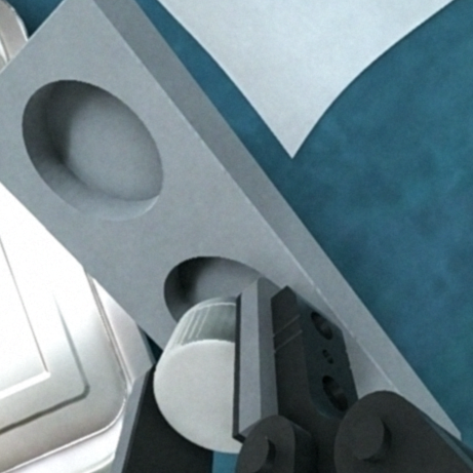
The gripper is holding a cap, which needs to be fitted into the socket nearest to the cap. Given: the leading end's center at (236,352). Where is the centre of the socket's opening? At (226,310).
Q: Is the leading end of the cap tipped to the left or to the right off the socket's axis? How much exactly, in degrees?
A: left, 2 degrees
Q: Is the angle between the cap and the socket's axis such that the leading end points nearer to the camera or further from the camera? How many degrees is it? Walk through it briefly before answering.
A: If it were straight, the cap would be seen about 54° from end-on
It's seen about 40° from end-on
Its back end leans 54 - 40 = 14° nearer to the camera, so its leading end points further from the camera
Final answer: further, 14 degrees
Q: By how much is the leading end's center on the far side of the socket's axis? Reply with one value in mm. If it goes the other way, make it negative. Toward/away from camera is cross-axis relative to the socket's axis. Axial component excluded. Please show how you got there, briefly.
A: Leading end at (236,352), socket at (226,310)
Gap along the axis ≈ 14.6 mm
Pushed straight in, it lands at (252,311)
Its miss has a component of 9.8 px nearer to the camera
Scale that way ≈ 2.39 px/mm
Offset = 9.8 / 2.39 = 4.1 mm
Final answer: -4.1
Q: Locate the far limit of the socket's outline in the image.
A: (211,348)
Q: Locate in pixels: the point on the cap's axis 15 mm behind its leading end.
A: (222,396)
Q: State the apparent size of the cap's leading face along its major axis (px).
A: 130 px
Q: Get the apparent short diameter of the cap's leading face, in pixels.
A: 105 px
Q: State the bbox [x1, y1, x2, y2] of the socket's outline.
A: [163, 256, 293, 357]
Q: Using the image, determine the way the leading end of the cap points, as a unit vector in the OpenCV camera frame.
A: [0.17, -0.34, 0.93]
